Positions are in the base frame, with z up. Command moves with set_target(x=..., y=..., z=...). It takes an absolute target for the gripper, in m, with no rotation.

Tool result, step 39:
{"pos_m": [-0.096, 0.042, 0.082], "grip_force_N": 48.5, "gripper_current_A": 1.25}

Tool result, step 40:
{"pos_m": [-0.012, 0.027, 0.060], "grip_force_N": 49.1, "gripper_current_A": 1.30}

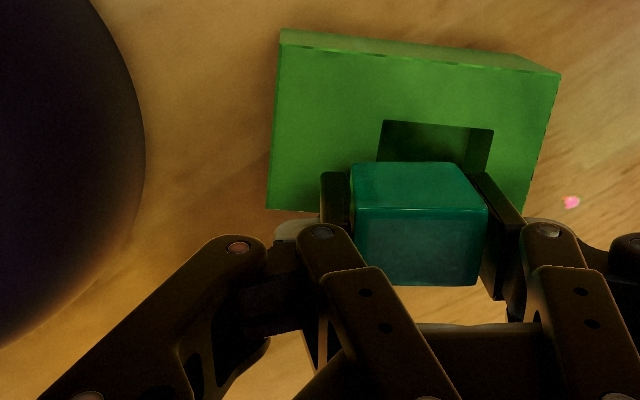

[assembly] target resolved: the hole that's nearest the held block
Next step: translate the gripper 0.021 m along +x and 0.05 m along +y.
set_target(x=0.009, y=0.077, z=0.060)
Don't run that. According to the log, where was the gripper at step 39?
[-0.096, 0.042, 0.082]
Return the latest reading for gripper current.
1.30 A
